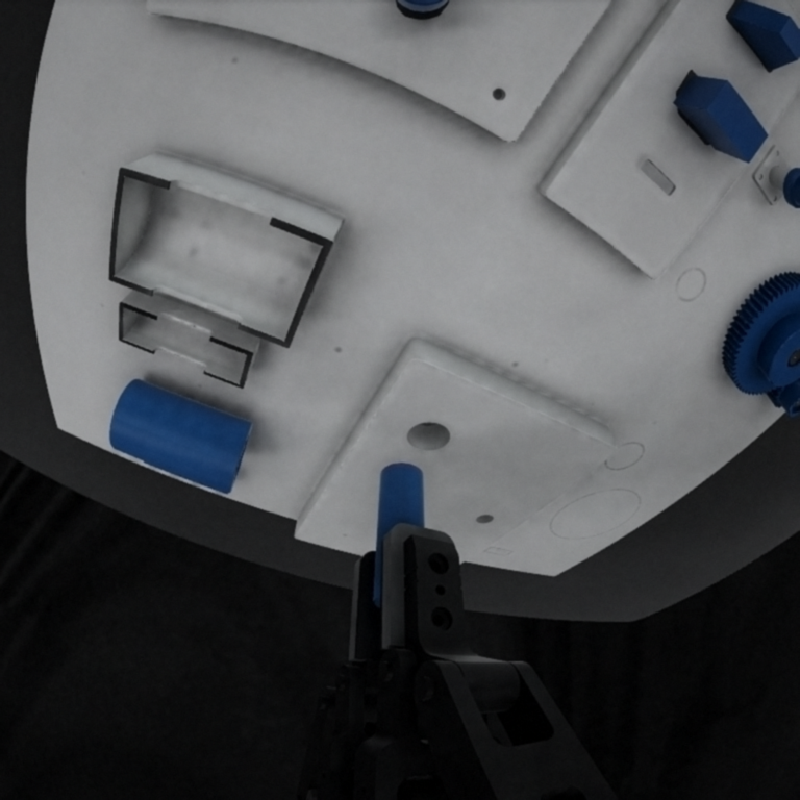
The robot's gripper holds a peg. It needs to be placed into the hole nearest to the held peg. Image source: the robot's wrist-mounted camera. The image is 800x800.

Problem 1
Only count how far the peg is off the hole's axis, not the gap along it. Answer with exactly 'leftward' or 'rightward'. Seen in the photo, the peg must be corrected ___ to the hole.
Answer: rightward

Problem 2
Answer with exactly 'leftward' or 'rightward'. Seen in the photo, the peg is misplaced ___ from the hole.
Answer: leftward

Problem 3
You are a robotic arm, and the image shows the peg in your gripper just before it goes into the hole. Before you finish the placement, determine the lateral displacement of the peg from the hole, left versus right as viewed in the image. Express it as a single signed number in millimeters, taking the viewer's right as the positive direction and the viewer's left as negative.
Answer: -10 mm

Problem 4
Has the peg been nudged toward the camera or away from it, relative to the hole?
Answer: Away from it

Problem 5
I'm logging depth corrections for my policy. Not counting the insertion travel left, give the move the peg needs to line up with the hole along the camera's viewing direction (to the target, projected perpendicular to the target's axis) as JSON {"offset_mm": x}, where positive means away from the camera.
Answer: {"offset_mm": -2}
